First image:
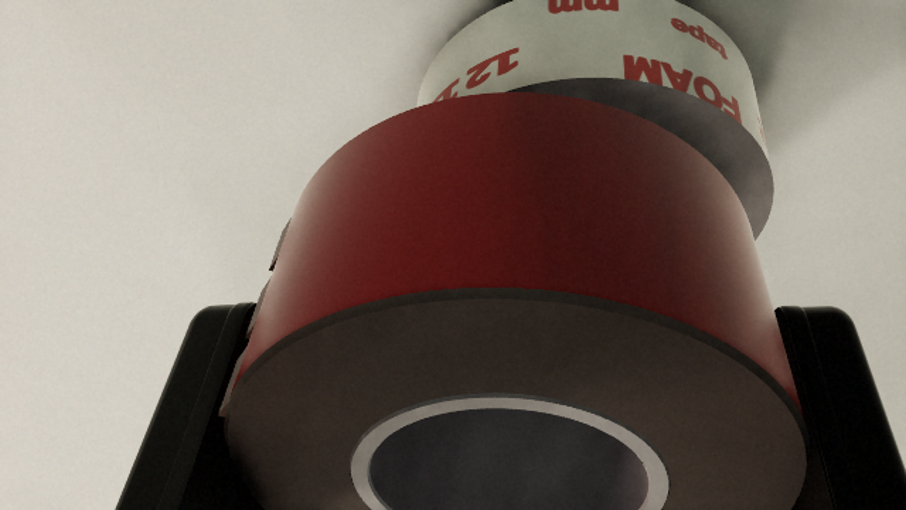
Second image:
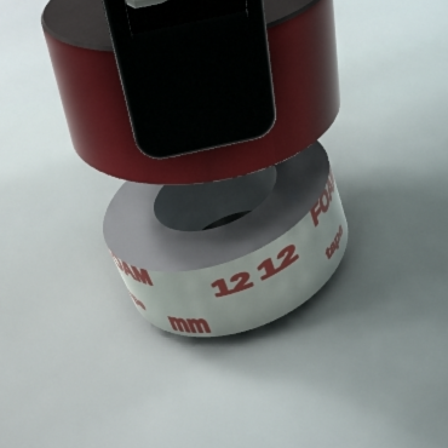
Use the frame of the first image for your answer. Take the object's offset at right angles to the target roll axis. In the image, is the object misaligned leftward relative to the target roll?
Yes
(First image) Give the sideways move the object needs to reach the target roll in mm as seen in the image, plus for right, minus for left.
+8.3 mm
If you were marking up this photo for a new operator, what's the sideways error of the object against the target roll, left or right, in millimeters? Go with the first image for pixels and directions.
Left, 8.3 mm
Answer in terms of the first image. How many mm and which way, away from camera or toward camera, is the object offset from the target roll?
3.2 mm toward the camera.
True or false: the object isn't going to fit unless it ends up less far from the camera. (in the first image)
False
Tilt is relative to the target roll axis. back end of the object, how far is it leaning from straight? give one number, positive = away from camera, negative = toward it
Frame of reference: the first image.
-9°
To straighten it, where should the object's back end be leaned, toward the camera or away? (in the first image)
It should be leaned away from the camera.
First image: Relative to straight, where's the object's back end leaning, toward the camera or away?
It's leaning toward the camera.
